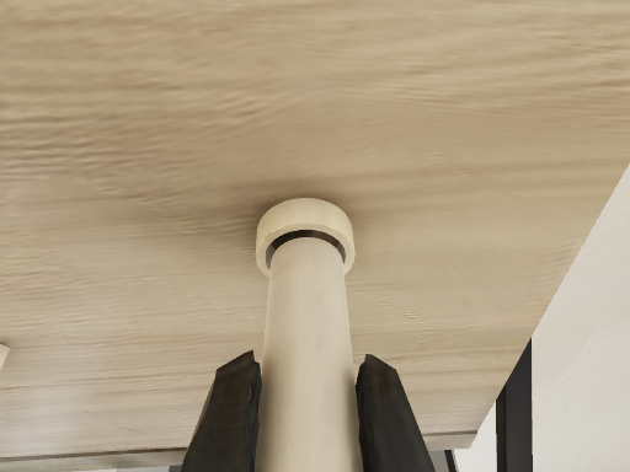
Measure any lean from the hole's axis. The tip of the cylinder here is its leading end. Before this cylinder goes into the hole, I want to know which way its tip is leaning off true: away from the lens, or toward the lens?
Away from the lens
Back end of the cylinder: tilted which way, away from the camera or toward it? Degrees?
Toward the camera, 7.5°
